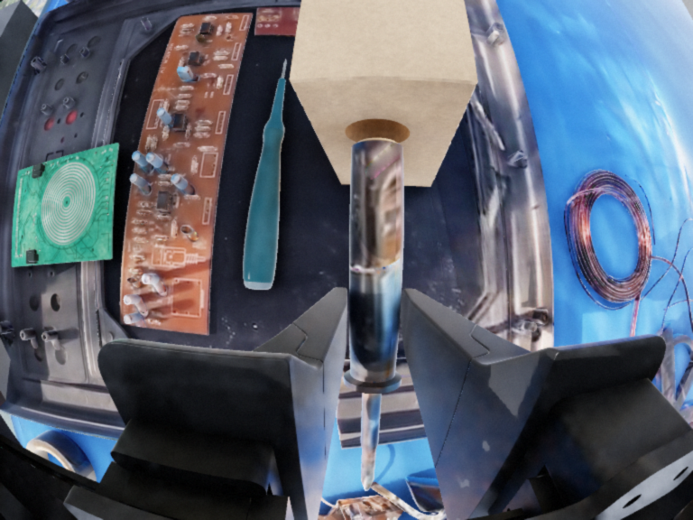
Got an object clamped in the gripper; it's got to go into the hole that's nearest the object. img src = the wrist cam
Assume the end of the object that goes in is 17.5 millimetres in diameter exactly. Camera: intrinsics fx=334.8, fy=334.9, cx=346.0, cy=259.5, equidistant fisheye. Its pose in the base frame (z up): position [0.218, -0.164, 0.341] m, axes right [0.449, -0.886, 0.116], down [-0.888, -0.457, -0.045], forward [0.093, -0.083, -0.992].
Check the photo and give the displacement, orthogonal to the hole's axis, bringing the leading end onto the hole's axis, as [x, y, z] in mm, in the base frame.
[-0.1, 0.1, 0.6]
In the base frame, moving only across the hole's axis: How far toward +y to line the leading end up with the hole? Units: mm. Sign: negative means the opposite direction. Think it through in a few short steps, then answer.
Move to the right ≈ 0.0 mm, along [0.41, -0.89, 0.20]
Move further from the camera ≈ -0.6 mm, along [0.08, -0.18, -0.98]
y: 0.0 × -0.89 + -0.6 × -0.18 = 0.1 mm
=> 0.1
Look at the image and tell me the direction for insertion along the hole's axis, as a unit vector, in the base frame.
[0.91, 0.41, 0.00]
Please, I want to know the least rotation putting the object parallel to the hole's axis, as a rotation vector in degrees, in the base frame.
[-2, 5, -2]
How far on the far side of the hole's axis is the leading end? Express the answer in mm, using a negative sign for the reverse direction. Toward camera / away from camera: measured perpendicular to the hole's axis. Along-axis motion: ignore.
0.6
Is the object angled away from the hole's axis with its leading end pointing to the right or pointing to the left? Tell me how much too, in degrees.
left, 1°
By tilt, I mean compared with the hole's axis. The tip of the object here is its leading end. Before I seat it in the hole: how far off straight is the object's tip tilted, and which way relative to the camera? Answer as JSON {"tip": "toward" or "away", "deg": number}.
{"tip": "toward", "deg": 6}
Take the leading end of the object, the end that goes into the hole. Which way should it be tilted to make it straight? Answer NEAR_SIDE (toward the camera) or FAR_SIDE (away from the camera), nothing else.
FAR_SIDE
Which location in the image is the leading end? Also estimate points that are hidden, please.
[377, 143]
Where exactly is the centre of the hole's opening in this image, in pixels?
[377, 133]
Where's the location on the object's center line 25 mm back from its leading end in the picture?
[376, 218]
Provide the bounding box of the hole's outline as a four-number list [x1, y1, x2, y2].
[344, 118, 410, 145]
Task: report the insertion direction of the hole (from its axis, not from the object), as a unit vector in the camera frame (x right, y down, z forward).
[0.04, -1.00, 0.05]
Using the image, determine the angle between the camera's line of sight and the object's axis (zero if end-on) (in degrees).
73°
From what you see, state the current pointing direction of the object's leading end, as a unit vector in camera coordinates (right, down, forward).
[0.02, -1.00, -0.04]
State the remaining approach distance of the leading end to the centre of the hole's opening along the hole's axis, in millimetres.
3.6 mm
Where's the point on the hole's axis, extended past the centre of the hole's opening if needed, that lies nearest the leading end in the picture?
[377, 143]
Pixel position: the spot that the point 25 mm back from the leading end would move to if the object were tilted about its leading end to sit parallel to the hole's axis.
[375, 217]
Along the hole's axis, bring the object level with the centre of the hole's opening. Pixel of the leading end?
[377, 134]
